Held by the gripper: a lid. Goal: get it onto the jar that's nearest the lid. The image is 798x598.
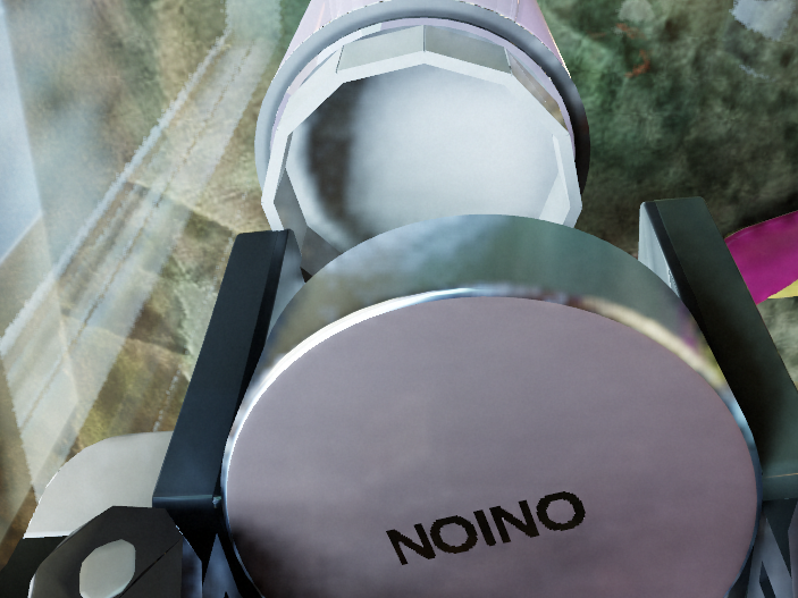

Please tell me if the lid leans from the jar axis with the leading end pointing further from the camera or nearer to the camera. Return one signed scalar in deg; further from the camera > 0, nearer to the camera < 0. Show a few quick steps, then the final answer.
Leading end at (482, 420)
10 mm back along its center line: (485, 499)
If it were straight, that would be at (490, 508)
The difference has a component of 8.5 px nearer to the camera
At about 8.1 px/mm, that's 8.5 / 8.1 = 1.0 mm
Its tail end leans asin(1.0 / 10) = 6° that way, so its leading end points further from the camera
Final answer: 6
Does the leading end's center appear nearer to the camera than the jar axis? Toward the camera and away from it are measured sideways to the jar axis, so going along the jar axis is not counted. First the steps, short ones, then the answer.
Leading end at (482, 420), jar at (422, 205)
Gap along the axis ≈ 25.2 mm
Pushed straight on, it lands at (469, 268)
Its miss has a component of 64.9 px further from the camera
Scale that way ≈ 7.02 px/mm
Offset = 64.9 / 7.02 = 9.2 mm
Final answer: no
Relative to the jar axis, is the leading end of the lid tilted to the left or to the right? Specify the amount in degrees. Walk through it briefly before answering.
Leading end at (482, 420)
10 mm back along its center line: (485, 499)
If it were straight, that would be at (490, 508)
The difference has a component of 4.6 px to the left
At about 12.01 px/mm, that's 4.6 / 12.01 = 0.4 mm
Its tail end leans asin(0.4 / 10) = 2° that way, so its leading end points to the right
Final answer: right, 2 deg
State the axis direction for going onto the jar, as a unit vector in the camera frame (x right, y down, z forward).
[0.00, -0.49, 0.87]
